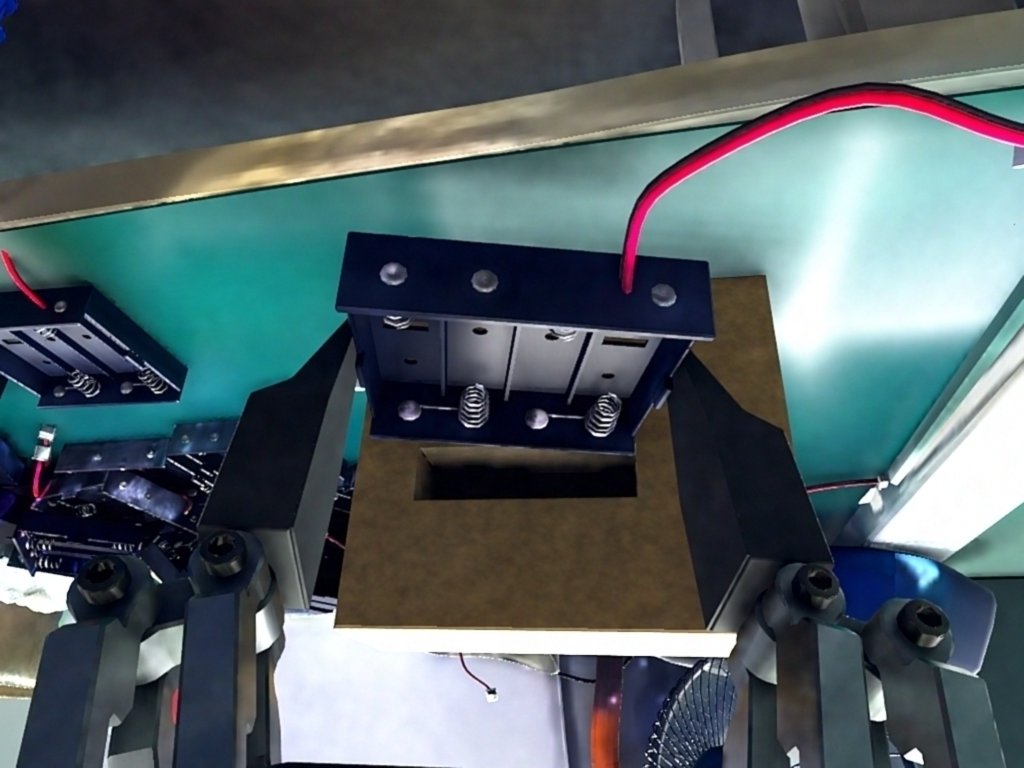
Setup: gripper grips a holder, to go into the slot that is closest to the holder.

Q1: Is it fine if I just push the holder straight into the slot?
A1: Not yet. Tilt the holder's rear end 12.1° left and 7.0° farther from the camera, pivoting on its leading end. Then push it straight in.

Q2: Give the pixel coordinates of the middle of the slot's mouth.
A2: (523, 471)

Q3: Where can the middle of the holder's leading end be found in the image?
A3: (504, 418)

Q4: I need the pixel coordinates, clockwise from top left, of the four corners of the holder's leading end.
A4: (378, 379), (631, 397), (633, 457), (369, 439)

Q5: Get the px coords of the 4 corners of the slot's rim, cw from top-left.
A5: (418, 447), (635, 441), (638, 497), (413, 500)

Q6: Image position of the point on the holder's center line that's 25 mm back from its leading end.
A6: (513, 372)

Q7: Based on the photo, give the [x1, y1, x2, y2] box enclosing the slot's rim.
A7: [413, 441, 638, 500]

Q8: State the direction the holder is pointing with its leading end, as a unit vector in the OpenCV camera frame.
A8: [-0.08, 0.43, 0.90]

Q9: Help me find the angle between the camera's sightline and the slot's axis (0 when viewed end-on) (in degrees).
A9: 22.5

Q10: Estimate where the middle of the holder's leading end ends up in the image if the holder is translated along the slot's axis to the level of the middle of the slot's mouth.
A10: (524, 469)

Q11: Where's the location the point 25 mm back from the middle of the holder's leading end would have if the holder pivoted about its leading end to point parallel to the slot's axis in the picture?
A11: (484, 368)

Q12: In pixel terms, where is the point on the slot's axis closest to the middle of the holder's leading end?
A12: (503, 420)
